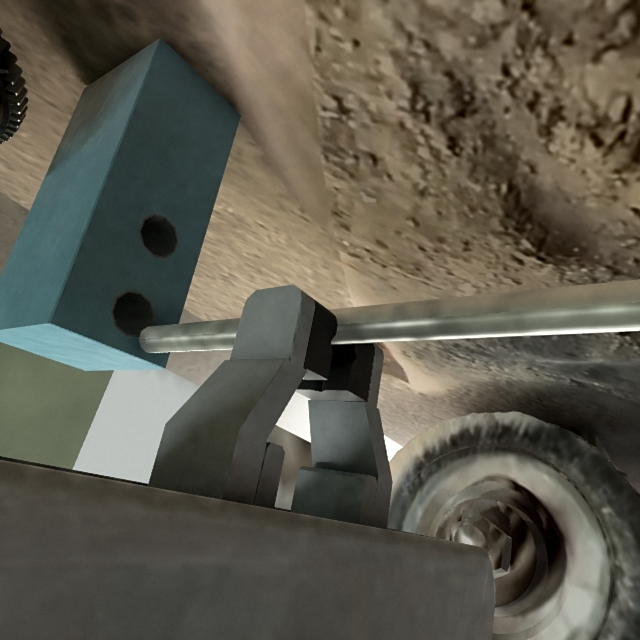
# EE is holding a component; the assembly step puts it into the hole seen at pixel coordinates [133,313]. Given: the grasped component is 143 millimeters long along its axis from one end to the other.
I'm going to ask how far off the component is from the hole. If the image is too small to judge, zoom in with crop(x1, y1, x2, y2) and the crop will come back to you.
crop(90, 240, 240, 390)
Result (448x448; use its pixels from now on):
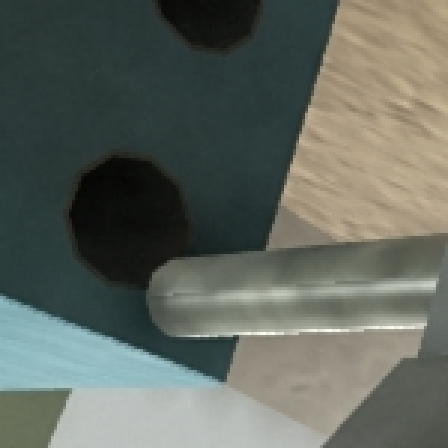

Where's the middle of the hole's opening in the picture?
(130, 220)

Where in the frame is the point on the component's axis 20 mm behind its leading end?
(298, 289)

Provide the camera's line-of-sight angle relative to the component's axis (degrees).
35.4

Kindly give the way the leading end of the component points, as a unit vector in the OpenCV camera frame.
[-0.81, 0.07, 0.59]

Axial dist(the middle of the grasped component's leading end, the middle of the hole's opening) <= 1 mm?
yes

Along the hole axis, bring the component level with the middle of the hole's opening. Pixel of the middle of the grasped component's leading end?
(178, 298)

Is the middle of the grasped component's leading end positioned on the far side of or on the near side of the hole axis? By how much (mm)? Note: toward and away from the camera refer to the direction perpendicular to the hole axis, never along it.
5 mm to the far side

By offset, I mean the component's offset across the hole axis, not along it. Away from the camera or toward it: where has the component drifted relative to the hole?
Away from it

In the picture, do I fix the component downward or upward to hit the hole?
Fix it upward in the picture.

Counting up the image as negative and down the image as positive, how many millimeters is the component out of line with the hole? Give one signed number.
+9 mm

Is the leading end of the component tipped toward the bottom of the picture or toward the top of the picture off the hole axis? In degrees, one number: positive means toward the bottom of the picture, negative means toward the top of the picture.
-0.2
